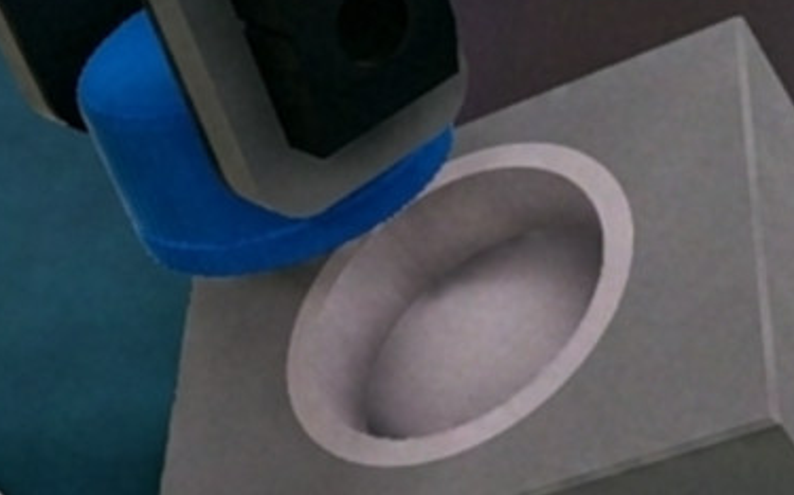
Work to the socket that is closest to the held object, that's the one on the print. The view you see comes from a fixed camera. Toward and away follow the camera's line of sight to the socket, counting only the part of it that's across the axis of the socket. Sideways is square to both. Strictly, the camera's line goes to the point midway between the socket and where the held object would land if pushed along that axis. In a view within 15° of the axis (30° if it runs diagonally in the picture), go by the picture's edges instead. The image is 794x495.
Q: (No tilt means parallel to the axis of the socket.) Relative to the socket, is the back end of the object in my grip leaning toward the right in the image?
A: Yes
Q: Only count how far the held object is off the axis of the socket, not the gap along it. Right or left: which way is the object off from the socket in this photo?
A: It's off to the left.
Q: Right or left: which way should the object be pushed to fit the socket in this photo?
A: It should be pushed to the right.
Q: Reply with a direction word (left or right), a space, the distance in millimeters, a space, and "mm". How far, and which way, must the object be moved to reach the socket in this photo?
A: right 3.9 mm
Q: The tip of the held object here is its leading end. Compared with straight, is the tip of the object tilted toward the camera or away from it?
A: The tip is tilted 7° toward the camera.
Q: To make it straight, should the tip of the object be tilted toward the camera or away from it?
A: The tip should be tilted 7° away from the camera.
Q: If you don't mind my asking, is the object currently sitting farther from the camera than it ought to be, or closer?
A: farther
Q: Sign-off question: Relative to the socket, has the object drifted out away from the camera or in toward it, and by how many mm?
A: Out away from the camera, 9.7 mm
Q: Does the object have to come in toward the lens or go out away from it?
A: in
